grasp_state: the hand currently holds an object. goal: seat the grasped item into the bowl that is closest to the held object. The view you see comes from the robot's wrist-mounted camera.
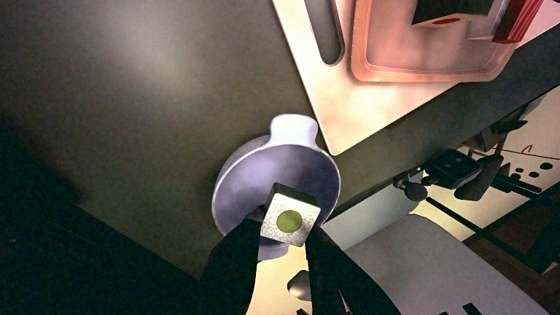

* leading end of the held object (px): [286, 206]
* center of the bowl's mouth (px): [282, 203]
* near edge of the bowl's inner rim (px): [258, 150]
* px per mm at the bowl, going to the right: 1.1
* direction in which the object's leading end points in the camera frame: [-0.08, -0.25, 0.97]
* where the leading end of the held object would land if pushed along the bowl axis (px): [283, 201]
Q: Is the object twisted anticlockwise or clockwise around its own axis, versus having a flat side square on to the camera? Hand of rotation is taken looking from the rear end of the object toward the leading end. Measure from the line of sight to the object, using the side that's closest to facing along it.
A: clockwise
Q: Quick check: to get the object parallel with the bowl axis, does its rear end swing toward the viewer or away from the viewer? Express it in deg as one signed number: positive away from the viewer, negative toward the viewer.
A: +15
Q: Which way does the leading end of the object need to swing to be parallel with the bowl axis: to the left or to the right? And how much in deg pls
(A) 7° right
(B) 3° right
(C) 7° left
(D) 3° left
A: C
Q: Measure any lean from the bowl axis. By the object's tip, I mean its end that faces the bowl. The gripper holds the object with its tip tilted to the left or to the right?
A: The tip is tilted to the right.
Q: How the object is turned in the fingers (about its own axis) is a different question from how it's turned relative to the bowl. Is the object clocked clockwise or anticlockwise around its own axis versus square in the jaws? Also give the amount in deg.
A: 1° clockwise
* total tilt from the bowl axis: 16°
